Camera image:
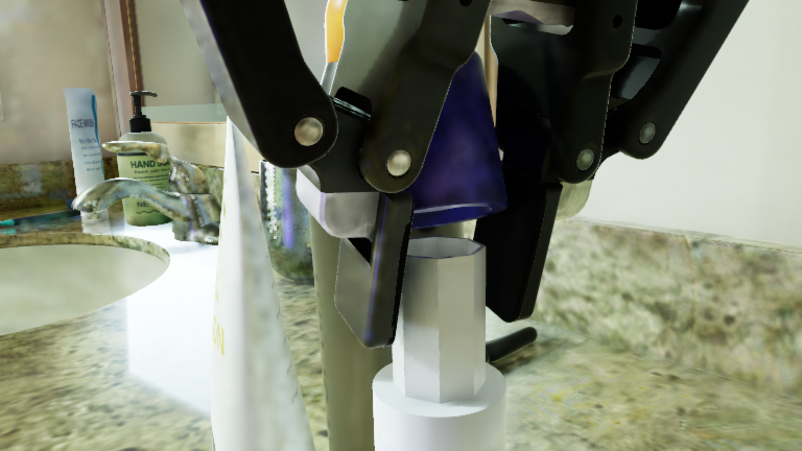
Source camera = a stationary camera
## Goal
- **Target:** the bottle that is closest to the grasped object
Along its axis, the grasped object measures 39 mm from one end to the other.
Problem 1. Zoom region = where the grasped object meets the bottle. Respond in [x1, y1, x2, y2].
[300, 80, 520, 300]
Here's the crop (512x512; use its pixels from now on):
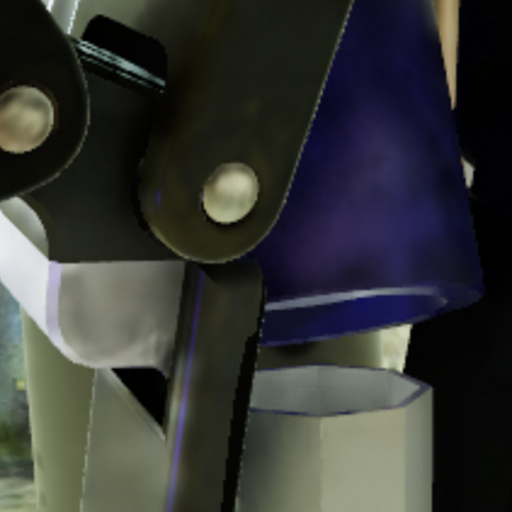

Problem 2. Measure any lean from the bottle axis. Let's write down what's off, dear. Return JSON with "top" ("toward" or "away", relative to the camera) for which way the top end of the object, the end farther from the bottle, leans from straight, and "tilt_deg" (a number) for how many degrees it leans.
{"top": "away", "tilt_deg": 19}

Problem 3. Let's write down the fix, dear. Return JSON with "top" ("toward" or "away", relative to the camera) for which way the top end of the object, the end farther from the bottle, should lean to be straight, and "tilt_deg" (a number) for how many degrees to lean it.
{"top": "toward", "tilt_deg": 19}

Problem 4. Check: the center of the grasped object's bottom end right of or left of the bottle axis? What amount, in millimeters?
0 mm

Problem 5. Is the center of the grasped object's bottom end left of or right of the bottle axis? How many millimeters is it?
0 mm

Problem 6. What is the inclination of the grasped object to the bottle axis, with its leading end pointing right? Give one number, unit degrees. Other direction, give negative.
+7

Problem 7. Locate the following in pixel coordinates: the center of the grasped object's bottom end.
[318, 321]

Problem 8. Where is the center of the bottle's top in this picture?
[319, 388]

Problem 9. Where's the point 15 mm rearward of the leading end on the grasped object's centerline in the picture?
[298, 182]

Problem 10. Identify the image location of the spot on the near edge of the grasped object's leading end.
[309, 296]

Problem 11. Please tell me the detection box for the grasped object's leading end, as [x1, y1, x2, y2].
[152, 285, 485, 350]

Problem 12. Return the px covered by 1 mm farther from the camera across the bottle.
2.3

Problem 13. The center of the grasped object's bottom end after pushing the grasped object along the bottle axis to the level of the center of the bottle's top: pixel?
[319, 389]

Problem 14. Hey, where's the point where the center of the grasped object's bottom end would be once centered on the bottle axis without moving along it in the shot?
[318, 320]

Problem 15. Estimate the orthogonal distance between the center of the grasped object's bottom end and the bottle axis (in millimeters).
1 mm
